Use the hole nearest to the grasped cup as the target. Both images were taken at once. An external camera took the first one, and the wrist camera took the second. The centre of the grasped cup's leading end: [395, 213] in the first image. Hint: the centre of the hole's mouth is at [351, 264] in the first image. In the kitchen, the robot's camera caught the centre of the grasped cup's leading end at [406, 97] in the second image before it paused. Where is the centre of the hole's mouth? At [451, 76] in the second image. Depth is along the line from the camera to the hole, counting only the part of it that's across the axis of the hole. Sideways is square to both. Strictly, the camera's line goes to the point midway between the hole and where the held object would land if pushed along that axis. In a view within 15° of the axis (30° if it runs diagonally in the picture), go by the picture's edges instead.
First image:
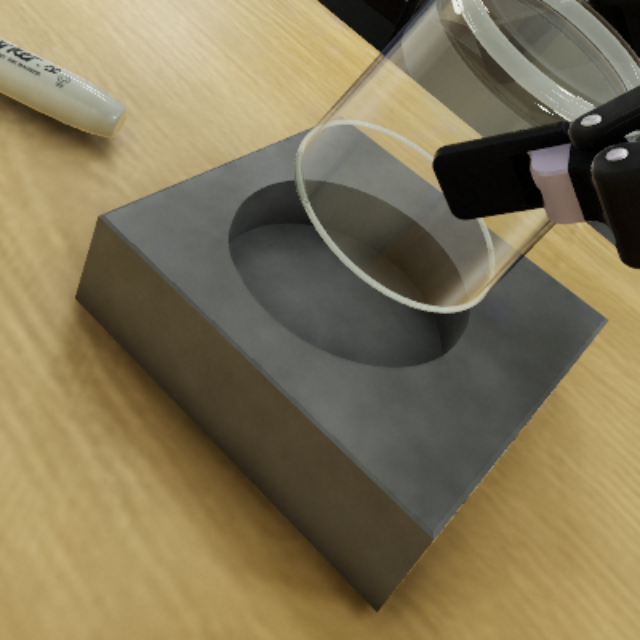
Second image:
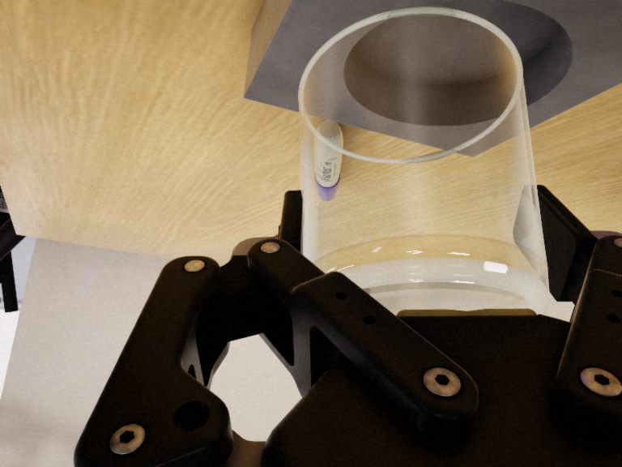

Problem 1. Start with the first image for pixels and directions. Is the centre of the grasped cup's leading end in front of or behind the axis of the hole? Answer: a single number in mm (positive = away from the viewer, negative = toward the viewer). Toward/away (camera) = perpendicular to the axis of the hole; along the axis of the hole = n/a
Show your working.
The first image: leading end at [395, 213], hole at [351, 264]
The second image: leading end at [406, 97], hole at [451, 76]
Let g be the gap along the axis, d the offset away from the first image's camera, and s the offset to the right in the first image
s ≈ 5.1 mm
In the first image it looks 22.8 mm out along the axis: 0.78 g + 0.62 d - 0.01 s = 22.8
In the second image it looks -16.4 mm across the axis (right is positive): -0.95 d + 0.32 s = -16.4
Solving: g = 14.2 mm, d = 19.0 mm
Final answer: 19.0
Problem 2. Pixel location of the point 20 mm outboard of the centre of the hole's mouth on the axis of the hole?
[374, 221]
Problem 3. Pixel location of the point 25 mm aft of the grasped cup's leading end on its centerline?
[438, 167]
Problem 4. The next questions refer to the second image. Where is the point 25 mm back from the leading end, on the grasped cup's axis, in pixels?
[410, 151]
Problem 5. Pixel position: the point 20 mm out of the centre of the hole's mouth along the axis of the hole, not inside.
[451, 122]
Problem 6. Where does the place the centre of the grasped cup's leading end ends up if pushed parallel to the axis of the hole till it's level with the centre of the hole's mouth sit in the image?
[408, 64]
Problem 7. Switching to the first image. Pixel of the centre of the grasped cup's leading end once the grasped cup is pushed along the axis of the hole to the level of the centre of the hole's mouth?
[380, 242]
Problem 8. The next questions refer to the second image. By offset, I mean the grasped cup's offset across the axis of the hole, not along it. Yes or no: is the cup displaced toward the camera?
Yes
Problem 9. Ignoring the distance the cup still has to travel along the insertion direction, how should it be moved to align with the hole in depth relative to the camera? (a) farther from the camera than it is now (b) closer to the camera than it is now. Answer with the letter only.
a
